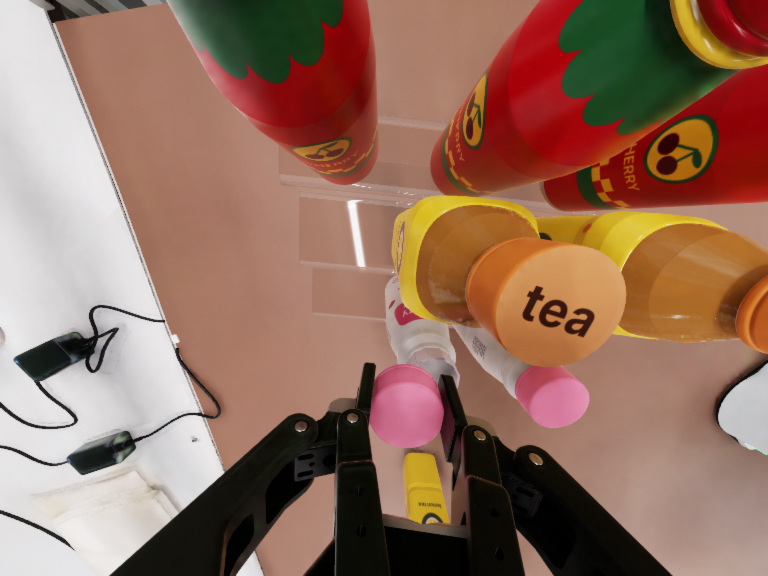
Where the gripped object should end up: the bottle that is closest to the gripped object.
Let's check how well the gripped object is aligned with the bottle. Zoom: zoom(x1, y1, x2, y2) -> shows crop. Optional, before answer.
zoom(290, 300, 500, 510)
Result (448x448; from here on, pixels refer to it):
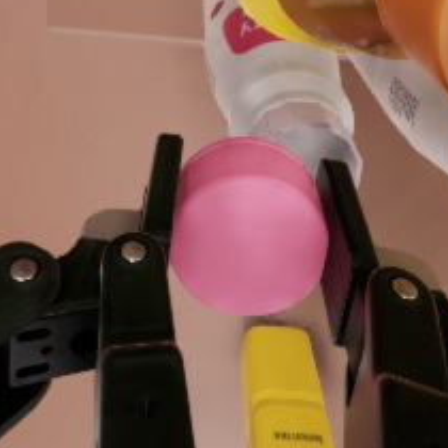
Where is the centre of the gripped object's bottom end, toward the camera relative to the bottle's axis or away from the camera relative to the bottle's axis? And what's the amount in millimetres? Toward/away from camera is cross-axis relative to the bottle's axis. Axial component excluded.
Toward, 5 mm
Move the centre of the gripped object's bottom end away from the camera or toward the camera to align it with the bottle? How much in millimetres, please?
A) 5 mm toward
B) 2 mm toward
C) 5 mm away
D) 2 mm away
C
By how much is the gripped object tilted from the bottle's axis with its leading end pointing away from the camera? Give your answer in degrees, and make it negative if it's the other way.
+4
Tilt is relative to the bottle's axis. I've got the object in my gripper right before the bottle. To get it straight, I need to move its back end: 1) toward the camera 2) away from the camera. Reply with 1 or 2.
2
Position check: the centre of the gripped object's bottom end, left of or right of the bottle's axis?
Left
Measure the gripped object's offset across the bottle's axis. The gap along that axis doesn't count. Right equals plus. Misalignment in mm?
-19 mm
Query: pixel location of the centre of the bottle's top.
(306, 171)
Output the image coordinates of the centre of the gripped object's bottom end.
(244, 200)
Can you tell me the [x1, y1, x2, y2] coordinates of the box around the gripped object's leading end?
[172, 134, 317, 262]
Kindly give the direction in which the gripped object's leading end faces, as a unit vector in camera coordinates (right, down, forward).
[0.03, -0.21, 0.98]
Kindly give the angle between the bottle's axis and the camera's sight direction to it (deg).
38°
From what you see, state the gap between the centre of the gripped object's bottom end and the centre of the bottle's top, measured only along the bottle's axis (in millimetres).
13 mm
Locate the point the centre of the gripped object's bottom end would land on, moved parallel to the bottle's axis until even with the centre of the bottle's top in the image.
(240, 170)
